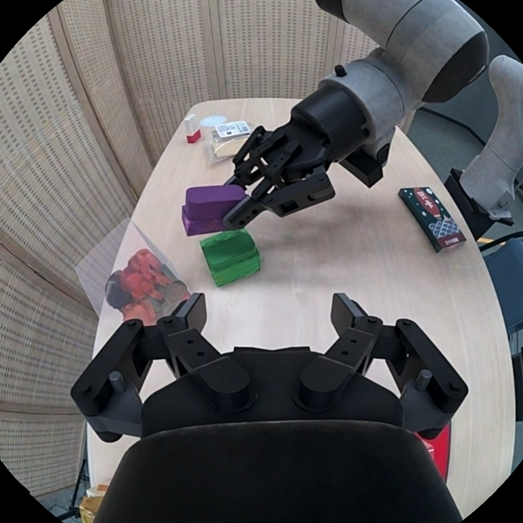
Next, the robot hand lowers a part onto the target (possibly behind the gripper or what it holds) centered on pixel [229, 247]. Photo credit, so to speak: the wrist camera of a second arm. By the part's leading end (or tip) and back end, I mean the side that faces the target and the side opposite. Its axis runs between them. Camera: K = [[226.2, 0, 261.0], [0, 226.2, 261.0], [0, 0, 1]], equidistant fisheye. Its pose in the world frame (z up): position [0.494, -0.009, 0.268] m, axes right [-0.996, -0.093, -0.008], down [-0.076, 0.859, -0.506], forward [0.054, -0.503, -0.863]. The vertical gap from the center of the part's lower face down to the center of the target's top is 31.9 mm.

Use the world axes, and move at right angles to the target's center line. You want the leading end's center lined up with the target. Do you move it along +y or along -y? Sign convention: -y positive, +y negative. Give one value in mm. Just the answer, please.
-9.3
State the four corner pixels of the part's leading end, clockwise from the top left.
(181, 218), (234, 212), (244, 228), (187, 236)
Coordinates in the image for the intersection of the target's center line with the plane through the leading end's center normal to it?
(226, 230)
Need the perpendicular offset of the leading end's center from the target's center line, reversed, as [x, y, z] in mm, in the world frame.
[-16.8, 9.3, 0.0]
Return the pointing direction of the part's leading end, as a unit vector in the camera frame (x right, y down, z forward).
[-0.25, 0.65, 0.72]
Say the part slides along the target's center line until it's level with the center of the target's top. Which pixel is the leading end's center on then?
(217, 240)
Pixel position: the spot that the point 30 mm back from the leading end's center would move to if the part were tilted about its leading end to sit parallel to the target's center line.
(207, 203)
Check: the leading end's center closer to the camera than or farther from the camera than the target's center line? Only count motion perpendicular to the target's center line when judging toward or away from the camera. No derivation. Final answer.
Farther
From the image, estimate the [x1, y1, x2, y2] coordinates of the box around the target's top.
[204, 233, 254, 264]
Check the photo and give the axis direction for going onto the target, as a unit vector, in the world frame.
[0.00, 0.00, -1.00]
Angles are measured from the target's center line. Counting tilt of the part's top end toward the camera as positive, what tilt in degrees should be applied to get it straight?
7.0°
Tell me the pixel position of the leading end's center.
(212, 223)
